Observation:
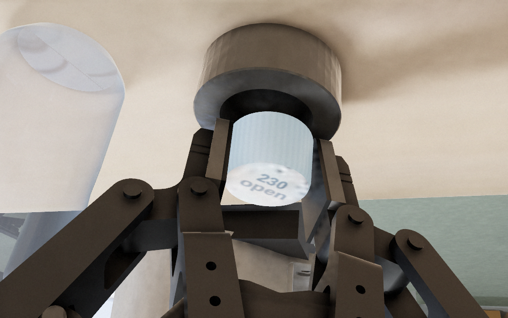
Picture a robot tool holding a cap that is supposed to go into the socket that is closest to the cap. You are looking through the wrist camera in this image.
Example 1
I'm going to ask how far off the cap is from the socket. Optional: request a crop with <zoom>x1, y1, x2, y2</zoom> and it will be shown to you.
<zoom>170, 50, 350, 230</zoom>
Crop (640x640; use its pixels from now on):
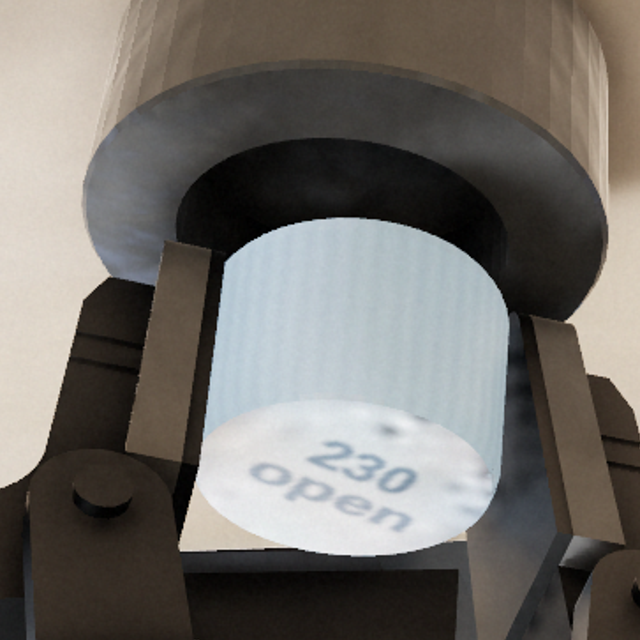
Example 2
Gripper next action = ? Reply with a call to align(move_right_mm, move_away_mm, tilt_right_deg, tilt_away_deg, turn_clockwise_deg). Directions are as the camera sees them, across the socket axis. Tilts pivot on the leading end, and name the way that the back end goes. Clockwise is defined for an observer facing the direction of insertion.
align(-2.5, -8.2, -1, 4, 0)
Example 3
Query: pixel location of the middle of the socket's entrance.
x=341, y=247
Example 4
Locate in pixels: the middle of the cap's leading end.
x=356, y=314
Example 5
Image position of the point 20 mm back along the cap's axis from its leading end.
x=343, y=465
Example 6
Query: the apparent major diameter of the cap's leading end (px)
302 px
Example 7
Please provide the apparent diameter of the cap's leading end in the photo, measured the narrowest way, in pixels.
184 px
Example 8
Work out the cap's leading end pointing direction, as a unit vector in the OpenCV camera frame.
[0.09, -0.82, 0.56]
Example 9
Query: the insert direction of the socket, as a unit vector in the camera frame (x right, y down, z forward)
[0.10, -0.86, 0.50]
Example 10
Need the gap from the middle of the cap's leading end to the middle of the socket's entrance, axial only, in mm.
3.0 mm
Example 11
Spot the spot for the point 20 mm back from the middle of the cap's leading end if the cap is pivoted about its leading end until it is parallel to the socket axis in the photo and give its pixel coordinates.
x=341, y=472
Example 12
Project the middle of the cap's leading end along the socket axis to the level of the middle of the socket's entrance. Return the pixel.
x=359, y=292
